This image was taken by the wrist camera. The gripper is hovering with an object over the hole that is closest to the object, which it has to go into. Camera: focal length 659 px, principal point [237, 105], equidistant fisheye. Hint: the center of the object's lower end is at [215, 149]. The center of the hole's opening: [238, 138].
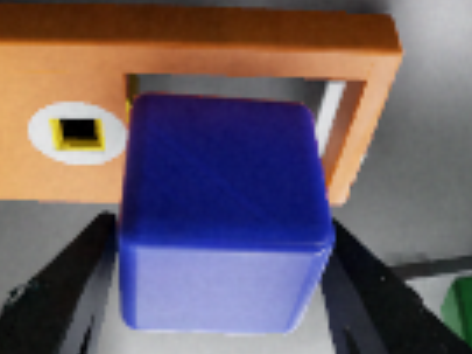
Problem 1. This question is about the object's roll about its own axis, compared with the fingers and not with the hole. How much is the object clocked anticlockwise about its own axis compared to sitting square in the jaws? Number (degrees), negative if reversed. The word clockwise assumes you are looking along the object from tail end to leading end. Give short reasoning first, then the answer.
Across its leading end, its midline runs from [133, 145] to [294, 153]
Square in the fingers, that would run from [133, 147] to [295, 151]
So it's rolled about 3° clockwise
Answer: -3
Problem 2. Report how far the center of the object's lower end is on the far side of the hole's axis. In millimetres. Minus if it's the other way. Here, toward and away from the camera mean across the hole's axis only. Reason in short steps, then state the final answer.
Leading end at [215, 149], hole at [238, 138]
Gap along the axis ≈ 5.0 mm
Pushed straight in, it lands at [214, 133]
Its miss has a component of 6.6 px nearer to the camera
Scale that way ≈ 2.49 px/mm
Offset = 6.6 / 2.49 = 2.7 mm
Answer: -2.7
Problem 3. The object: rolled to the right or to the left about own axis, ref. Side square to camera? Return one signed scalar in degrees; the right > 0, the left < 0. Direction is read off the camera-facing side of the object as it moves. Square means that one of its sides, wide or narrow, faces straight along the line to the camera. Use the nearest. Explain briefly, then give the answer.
Across its leading end, its midline runs from [133, 145] to [294, 153]
Square to the camera, that would run from [134, 152] to [295, 146]
So it's rolled about 7° to the right
Answer: +7
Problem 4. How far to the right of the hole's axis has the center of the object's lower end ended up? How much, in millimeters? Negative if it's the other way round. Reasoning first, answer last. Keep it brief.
Leading end at [215, 149], hole at [238, 138]
Gap along the axis ≈ 5.0 mm
Pushed straight in, it lands at [214, 133]
Its miss has a component of 23.4 px to the left
Scale that way ≈ 4.04 px/mm
Offset = 23.4 / 4.04 = 5.8 mm
Answer: -5.8
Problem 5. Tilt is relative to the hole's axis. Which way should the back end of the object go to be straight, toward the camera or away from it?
Away from the camera, by 6°.
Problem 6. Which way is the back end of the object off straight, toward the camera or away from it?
Toward the camera, by 6°.
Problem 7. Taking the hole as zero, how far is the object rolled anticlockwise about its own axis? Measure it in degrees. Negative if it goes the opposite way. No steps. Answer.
-3
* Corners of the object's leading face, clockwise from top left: [135, 86], [310, 97], [280, 201], [132, 194]
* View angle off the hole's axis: 52°
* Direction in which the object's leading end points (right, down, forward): [-0.05, -0.68, 0.73]
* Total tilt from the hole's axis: 6°
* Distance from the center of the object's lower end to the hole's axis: 6.4 mm
